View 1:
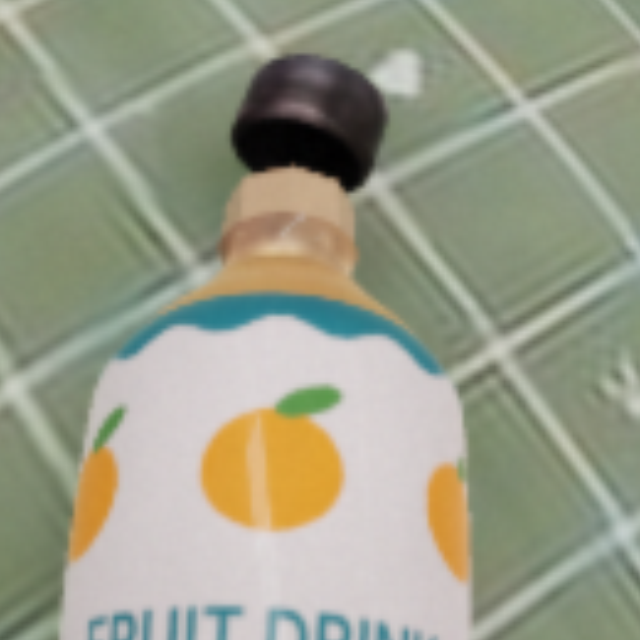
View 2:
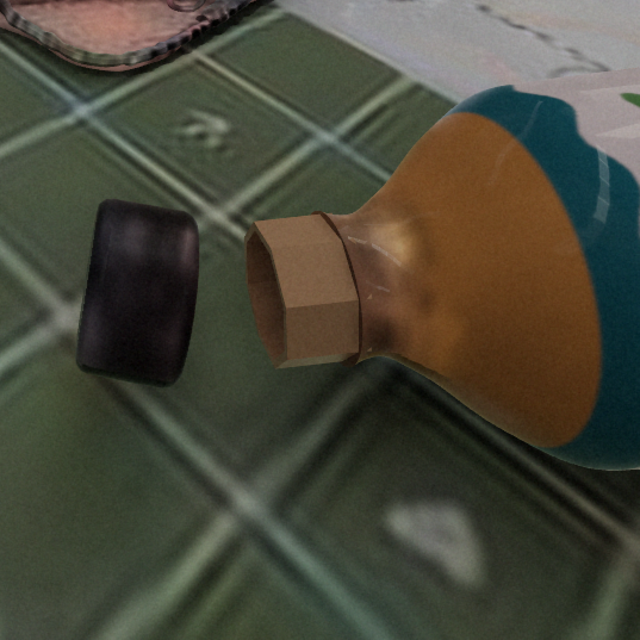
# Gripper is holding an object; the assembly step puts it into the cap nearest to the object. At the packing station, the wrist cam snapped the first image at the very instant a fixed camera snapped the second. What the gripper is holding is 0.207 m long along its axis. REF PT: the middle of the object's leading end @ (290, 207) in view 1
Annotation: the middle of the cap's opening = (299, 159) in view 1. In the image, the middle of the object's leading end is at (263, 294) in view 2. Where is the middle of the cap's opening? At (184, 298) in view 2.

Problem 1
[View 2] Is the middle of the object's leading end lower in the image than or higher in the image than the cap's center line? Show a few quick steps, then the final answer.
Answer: Leading end at (263, 294), cap at (184, 298)
Gap along the axis ≈ 13.2 mm
Pushed straight in, it lands at (187, 280)
Its miss has a component of 18.4 px toward the top of the picture
Scale that way ≈ 5.94 px/mm
Offset = 18.4 / 5.94 = 3.1 mm
Answer: higher
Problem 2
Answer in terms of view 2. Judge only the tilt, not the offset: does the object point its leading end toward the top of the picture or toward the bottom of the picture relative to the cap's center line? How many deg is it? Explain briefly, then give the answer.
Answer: Leading end at (263, 294)
50 mm back along its center line: (549, 264)
If it were straight, that would be at (565, 349)
The difference has a component of 82.6 px toward the top of the picture
At about 6.08 px/mm, that's 82.6 / 6.08 = 13.6 mm
Its tail end leans asin(13.6 / 50) = 16° that way, so its leading end points toward the bottom of the picture
Answer: 16° down
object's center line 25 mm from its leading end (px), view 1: (283, 313)
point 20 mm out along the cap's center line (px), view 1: (270, 239)
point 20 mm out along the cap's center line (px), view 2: (300, 320)
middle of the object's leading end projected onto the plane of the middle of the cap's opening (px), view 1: (309, 155)
